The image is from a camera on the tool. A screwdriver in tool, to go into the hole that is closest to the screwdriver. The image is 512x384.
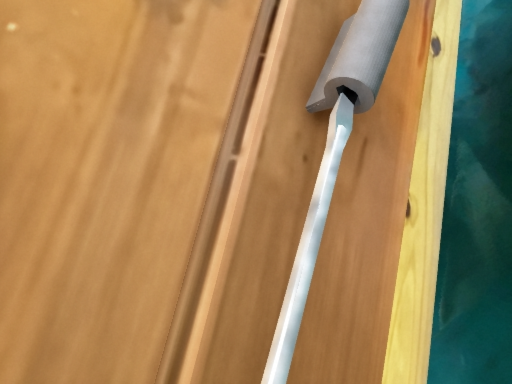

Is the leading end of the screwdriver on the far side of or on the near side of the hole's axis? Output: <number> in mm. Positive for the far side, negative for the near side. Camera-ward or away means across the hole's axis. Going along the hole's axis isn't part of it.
-1
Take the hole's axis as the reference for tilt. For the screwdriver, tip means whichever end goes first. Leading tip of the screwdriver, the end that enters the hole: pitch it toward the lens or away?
Toward the lens
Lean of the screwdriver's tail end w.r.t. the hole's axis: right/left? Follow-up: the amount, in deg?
5° right
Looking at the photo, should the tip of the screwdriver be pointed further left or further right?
It should be pointed further right.
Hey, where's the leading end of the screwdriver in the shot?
[347, 99]
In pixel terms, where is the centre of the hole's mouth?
[348, 96]
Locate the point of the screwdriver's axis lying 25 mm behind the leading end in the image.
[334, 149]
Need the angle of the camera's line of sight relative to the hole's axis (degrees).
49
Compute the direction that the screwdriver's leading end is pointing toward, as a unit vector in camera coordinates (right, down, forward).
[0.29, -0.80, 0.53]
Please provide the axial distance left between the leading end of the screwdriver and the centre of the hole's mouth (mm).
2
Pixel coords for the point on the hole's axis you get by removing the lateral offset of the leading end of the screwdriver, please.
[346, 100]
